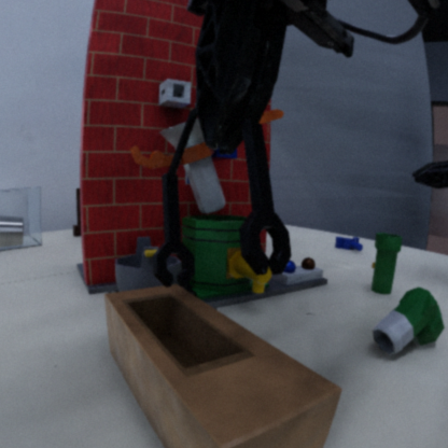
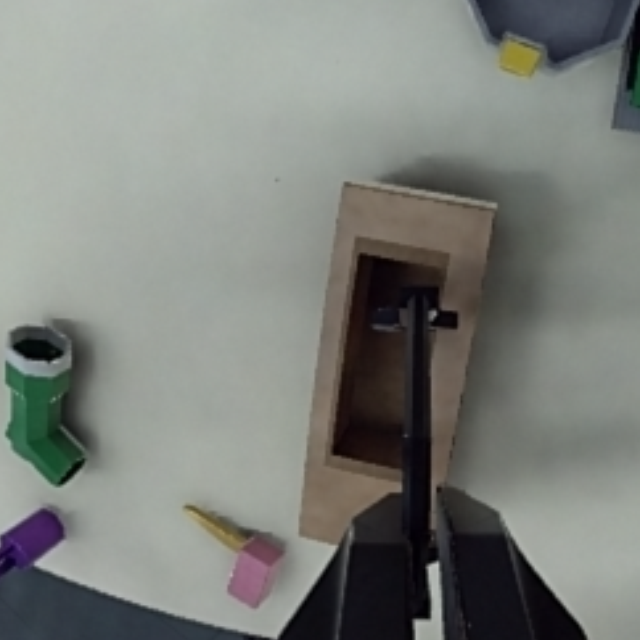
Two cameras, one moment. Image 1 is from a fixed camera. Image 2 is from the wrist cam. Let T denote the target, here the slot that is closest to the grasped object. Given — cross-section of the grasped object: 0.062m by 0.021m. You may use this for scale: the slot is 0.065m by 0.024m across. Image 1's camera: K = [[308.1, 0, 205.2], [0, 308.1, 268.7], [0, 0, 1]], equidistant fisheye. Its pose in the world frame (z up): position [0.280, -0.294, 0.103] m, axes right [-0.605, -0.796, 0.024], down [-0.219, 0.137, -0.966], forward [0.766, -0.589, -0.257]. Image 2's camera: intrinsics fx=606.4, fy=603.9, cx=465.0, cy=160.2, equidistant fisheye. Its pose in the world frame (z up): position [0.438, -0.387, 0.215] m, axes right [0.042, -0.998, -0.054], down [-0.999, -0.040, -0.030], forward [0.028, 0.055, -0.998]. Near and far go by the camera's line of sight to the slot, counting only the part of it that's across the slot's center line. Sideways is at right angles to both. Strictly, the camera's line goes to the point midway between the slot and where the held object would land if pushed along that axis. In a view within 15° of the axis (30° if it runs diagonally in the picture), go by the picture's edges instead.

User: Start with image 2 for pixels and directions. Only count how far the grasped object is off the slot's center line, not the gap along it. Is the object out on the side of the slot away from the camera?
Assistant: Yes
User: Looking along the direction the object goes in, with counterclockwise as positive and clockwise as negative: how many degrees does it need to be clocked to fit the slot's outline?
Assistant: -8°
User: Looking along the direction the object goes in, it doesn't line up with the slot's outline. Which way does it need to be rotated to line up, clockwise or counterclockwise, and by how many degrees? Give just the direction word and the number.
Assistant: clockwise 8
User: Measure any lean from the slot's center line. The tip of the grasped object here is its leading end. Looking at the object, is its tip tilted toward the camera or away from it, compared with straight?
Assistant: away
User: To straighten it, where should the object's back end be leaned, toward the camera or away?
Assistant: It should be leaned away from the camera.
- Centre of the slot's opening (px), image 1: (175, 323)
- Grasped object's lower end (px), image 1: (214, 281)
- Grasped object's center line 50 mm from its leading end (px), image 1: (205, 164)
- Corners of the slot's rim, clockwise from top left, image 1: (127, 302), (170, 296), (244, 351), (184, 368)
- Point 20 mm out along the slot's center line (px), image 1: (175, 278)
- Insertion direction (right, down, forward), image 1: [-0.02, 0.97, 0.26]
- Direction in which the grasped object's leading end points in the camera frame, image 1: [0.07, 0.99, -0.09]
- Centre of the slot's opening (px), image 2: (382, 367)
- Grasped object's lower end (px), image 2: (411, 431)
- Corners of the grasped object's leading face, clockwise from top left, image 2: (393, 315), (436, 317), (431, 542), (386, 541)
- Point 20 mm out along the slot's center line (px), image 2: (368, 390)
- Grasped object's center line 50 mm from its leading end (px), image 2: (413, 454)
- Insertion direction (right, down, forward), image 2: [0.05, 0.03, 1.00]
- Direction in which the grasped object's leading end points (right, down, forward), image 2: [-0.09, 0.35, 0.93]
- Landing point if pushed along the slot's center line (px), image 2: (420, 404)
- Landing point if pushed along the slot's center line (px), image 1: (212, 326)
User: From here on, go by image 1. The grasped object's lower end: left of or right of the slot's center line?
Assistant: Right
